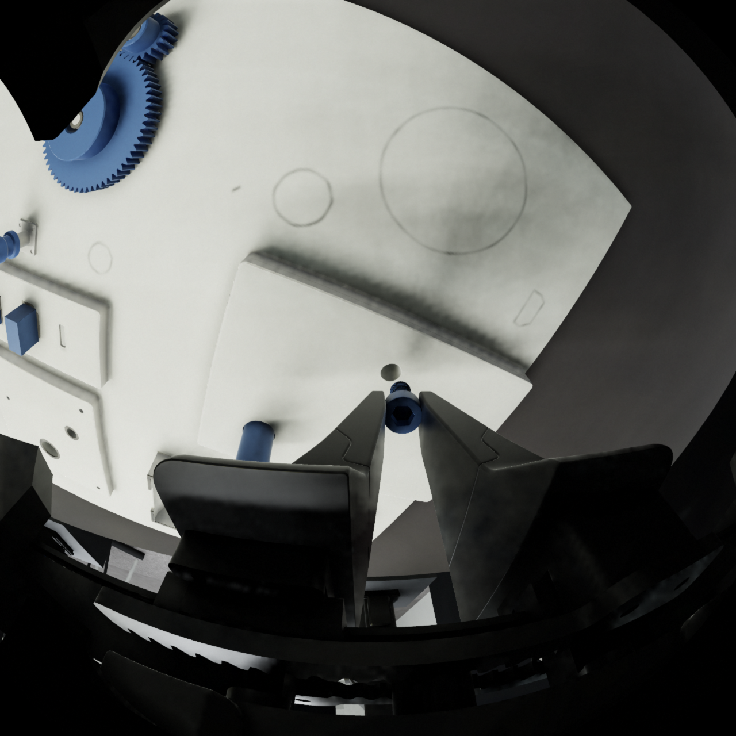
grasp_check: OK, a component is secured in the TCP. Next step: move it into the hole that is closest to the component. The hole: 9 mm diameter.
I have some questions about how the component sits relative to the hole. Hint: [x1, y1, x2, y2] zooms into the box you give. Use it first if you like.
[330, 330, 460, 460]
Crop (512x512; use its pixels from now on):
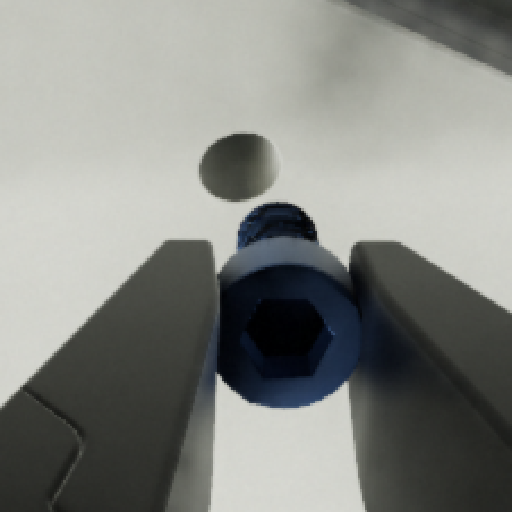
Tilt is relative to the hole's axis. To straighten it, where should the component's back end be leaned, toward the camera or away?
It should be leaned away from the camera.
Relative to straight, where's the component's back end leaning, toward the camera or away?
It's leaning toward the camera.
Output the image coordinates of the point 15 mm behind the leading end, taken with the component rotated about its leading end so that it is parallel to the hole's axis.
(303, 336)
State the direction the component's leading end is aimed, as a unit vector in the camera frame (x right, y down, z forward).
[0.07, -0.22, 0.97]
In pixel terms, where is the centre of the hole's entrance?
(240, 168)
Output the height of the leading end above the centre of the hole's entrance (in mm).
14.7
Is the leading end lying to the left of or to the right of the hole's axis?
right
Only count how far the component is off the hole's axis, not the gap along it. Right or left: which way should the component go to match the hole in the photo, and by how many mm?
Left, 1.8 mm
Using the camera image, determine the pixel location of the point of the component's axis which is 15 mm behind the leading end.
(281, 286)
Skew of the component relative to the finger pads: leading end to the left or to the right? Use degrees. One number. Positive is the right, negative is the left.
4
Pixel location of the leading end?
(276, 238)
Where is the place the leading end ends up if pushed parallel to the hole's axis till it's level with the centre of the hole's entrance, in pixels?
(254, 158)
